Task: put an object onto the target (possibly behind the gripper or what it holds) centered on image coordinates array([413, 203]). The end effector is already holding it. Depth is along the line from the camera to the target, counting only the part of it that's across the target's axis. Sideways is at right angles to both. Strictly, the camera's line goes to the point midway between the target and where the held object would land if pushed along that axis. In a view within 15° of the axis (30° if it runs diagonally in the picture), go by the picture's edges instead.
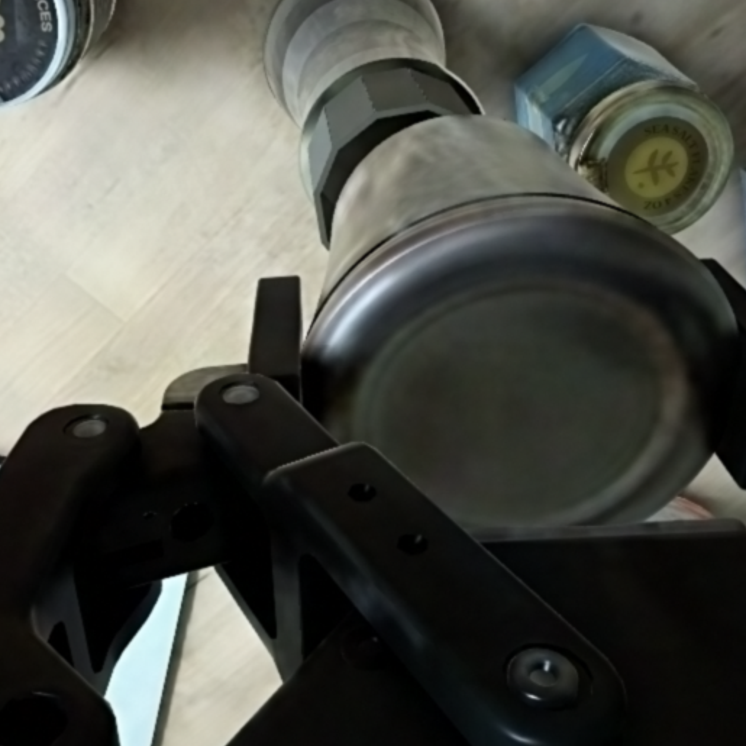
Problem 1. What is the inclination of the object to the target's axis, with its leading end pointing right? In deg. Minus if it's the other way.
3
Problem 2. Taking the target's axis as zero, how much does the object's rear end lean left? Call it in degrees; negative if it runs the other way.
3
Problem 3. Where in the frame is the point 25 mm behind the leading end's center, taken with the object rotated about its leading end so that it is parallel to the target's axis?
[478, 281]
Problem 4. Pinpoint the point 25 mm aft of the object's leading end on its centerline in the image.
[475, 293]
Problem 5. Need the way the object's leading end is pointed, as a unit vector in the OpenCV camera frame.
[-0.01, -0.53, 0.84]
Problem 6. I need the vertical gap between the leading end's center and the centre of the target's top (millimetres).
18.2
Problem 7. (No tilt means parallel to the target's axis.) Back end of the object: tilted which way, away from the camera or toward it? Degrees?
Away from the camera, 4°
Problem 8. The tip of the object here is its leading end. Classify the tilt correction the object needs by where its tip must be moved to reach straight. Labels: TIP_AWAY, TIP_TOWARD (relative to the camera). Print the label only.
TIP_AWAY
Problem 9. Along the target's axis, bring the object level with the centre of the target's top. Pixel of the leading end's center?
[439, 200]
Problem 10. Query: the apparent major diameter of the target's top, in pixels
201
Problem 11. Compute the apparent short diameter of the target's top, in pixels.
184
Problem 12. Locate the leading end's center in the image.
[454, 230]
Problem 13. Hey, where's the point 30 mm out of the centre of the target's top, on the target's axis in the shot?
[434, 256]
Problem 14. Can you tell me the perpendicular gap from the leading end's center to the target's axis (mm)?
5.7
